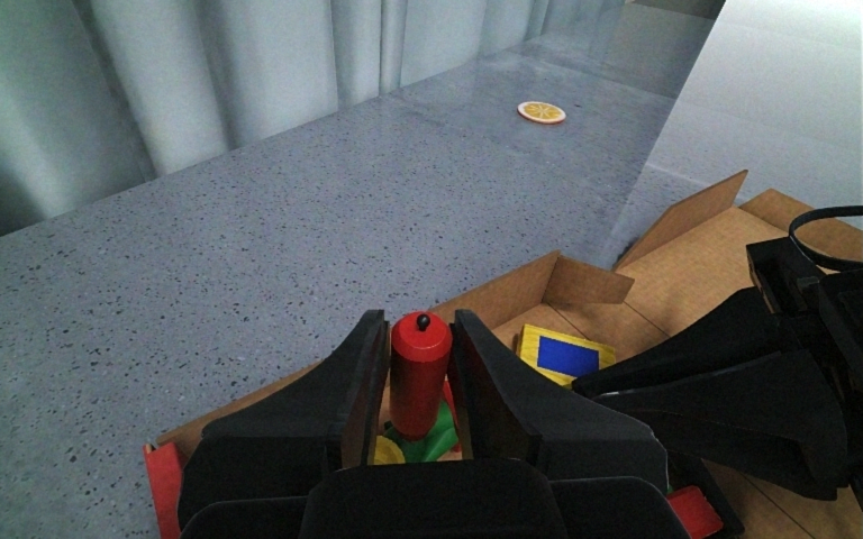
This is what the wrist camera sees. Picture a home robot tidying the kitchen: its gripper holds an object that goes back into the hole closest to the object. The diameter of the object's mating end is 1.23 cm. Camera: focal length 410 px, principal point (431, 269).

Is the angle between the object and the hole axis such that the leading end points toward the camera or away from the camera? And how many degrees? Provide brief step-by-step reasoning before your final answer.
If it were straight, the object would be seen about 26° from end-on
It's seen about 26° from end-on
Its top leans 26 - 26 = 0°
Final answer: 0°
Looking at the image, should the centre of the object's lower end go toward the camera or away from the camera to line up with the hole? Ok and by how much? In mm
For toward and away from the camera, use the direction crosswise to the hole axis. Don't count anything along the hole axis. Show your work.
Leading end at (412, 426), hole at (371, 467)
Gap along the axis ≈ 16.0 mm
Pushed straight in, it lands at (409, 446)
Its miss has a component of 21.7 px away from the camera
Scale that way ≈ 2.82 px/mm
Offset = 21.7 / 2.82 = 7.7 mm
Final answer: Toward, 7.7 mm
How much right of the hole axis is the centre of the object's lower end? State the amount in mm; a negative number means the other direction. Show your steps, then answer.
Leading end at (412, 426), hole at (371, 467)
Gap along the axis ≈ 16.0 mm
Pushed straight in, it lands at (409, 446)
Its miss has a component of 37.0 px right
Scale that way ≈ 2.78 px/mm
Offset = 37.0 / 2.78 = 13.3 mm
Final answer: 13.3
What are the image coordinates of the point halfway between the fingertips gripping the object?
(418, 335)
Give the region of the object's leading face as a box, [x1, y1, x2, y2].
[394, 410, 429, 444]
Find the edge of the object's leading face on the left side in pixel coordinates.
(394, 426)
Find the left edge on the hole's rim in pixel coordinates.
(344, 467)
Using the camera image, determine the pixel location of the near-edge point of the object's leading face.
(411, 444)
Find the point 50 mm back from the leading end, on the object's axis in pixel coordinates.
(421, 336)
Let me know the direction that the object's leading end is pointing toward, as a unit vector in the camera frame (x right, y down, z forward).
[-0.08, 0.73, 0.68]
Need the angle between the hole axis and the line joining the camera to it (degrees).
21°
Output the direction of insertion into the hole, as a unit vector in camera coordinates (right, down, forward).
[-0.09, 0.73, 0.68]
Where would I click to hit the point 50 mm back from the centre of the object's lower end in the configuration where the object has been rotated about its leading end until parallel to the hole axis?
(422, 337)
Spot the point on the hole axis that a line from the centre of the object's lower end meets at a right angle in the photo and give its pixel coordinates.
(371, 448)
